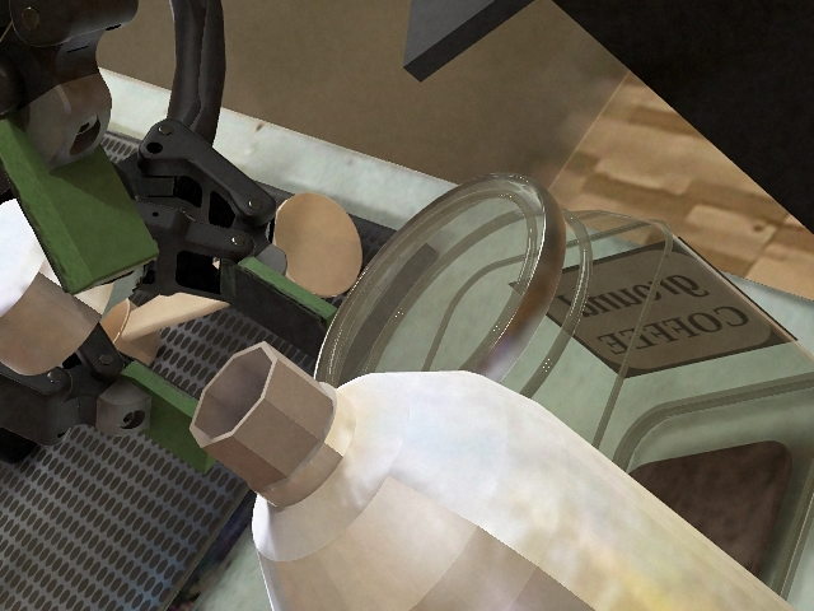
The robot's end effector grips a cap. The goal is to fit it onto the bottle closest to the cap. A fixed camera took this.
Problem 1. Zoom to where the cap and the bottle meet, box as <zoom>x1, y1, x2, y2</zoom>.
<zoom>0, 121, 490, 611</zoom>
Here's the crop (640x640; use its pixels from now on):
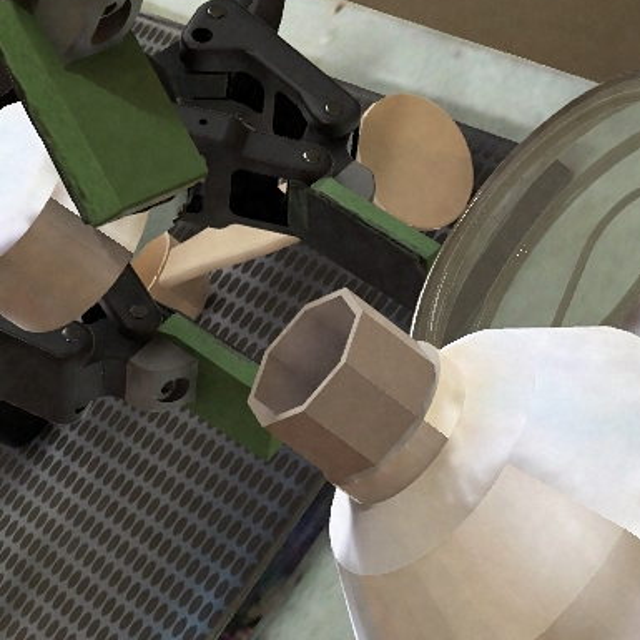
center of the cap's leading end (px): (78, 243)
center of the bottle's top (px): (303, 356)
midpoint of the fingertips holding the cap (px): (56, 257)
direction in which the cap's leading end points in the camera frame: [0.64, 0.49, 0.59]
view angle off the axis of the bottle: 65 degrees
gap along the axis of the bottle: 42.8 mm
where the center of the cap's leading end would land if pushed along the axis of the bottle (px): (271, 385)
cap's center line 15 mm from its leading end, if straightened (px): (7, 191)
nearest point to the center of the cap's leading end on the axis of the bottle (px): (110, 212)
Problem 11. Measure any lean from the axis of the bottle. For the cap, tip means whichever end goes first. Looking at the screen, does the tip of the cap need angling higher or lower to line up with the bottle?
Lower
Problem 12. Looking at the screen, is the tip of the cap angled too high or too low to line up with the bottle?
Too high
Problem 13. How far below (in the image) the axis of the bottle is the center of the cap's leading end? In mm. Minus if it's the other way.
7.0
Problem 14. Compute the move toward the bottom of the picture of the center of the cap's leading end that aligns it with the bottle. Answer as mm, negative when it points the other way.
-7.0
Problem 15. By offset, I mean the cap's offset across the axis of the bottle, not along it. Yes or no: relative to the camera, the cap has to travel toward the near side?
Yes
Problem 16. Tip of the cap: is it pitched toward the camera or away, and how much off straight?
Away, 9°
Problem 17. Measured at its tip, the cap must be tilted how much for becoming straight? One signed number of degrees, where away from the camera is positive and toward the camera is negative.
-9°
